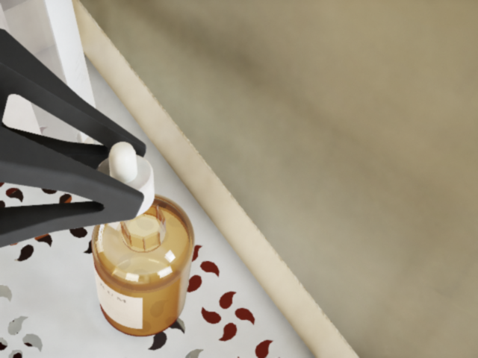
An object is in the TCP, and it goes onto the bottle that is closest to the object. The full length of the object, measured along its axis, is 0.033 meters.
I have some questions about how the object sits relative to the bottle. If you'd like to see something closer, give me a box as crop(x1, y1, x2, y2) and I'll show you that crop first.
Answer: crop(30, 120, 210, 300)
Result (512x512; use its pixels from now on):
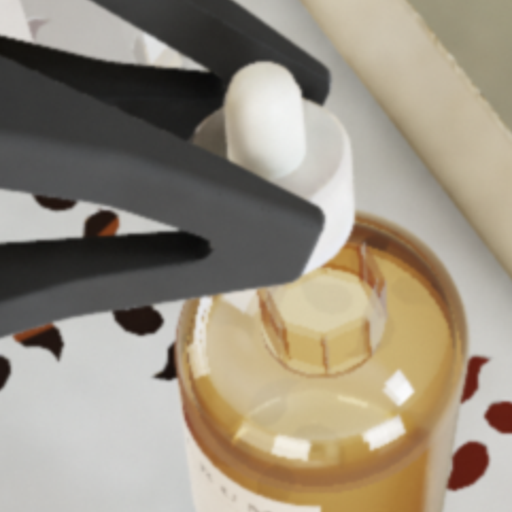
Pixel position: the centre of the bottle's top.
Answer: (321, 284)
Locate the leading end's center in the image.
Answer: (272, 217)
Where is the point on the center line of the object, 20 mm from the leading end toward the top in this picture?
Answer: (259, 128)
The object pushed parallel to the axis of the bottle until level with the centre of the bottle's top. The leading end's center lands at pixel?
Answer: (280, 284)
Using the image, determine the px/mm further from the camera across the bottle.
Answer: 5.7
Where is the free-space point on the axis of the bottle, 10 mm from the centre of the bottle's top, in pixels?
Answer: (319, 254)
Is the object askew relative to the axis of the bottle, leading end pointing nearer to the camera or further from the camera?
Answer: Nearer
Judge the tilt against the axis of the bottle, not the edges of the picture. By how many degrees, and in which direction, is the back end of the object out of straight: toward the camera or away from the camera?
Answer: 11.5°, away from the camera
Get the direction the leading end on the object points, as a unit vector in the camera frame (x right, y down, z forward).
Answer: [0.00, 0.65, 0.76]
